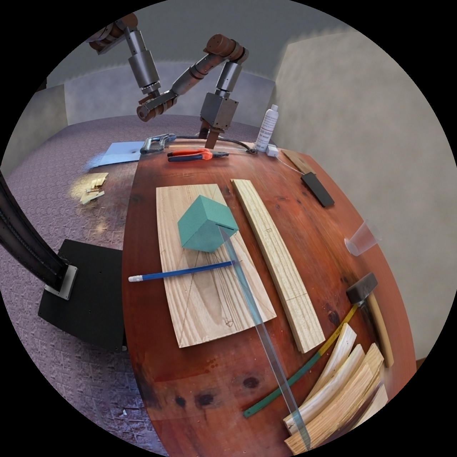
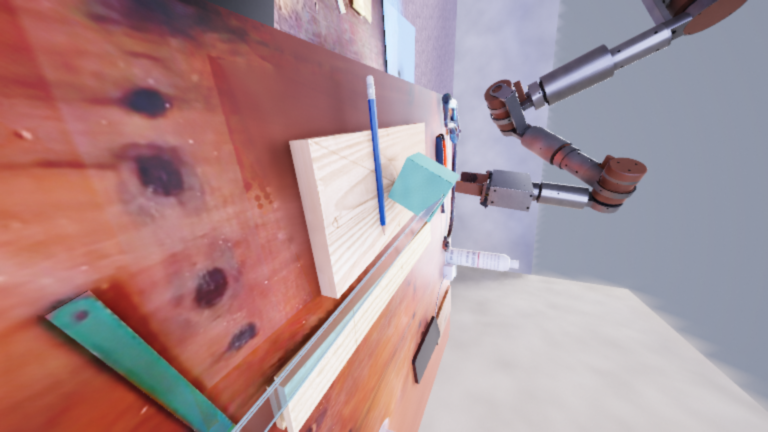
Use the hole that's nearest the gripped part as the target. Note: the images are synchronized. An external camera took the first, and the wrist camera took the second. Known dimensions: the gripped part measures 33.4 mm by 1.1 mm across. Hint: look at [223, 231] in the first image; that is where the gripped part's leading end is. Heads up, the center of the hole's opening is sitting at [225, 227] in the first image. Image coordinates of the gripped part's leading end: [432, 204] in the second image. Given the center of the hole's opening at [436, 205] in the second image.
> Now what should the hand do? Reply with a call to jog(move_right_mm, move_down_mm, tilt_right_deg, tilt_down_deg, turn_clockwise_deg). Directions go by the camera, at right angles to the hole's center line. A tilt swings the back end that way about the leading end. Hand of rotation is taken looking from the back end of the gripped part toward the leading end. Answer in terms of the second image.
jog(3.9, 2.2, 0, 1, -22)
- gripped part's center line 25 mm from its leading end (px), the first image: [229, 247]
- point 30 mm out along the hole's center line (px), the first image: [233, 246]
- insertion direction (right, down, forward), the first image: [-0.32, -0.77, 0.56]
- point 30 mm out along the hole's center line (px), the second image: [429, 214]
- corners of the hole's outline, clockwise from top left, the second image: [443, 193], [444, 194], [430, 217], [428, 216]
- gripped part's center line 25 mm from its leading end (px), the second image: [426, 211]
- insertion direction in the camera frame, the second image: [0.41, -0.35, 0.84]
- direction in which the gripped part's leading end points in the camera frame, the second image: [0.41, -0.34, 0.84]
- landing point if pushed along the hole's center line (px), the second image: [433, 203]
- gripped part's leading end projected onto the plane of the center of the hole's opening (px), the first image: [222, 229]
